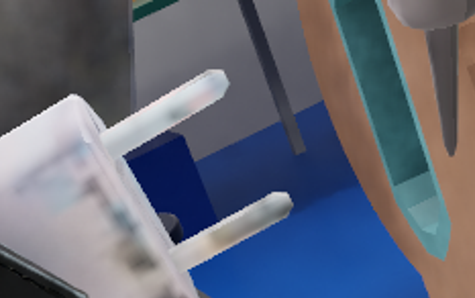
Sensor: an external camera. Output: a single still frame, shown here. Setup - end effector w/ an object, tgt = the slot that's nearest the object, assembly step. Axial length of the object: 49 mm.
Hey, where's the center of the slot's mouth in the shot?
(386, 103)
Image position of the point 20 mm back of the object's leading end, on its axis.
(132, 210)
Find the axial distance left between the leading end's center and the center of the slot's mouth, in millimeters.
15.1
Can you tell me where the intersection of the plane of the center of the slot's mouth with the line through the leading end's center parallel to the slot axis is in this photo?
(360, 92)
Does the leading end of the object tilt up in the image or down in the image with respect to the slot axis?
Up
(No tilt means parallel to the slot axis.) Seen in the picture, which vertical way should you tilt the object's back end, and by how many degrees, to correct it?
Up, 4°
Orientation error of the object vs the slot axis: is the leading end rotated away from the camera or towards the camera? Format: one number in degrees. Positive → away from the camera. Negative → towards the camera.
-14
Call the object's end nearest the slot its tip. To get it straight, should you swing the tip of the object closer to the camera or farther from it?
farther
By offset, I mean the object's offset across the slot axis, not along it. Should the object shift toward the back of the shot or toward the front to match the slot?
Toward the front
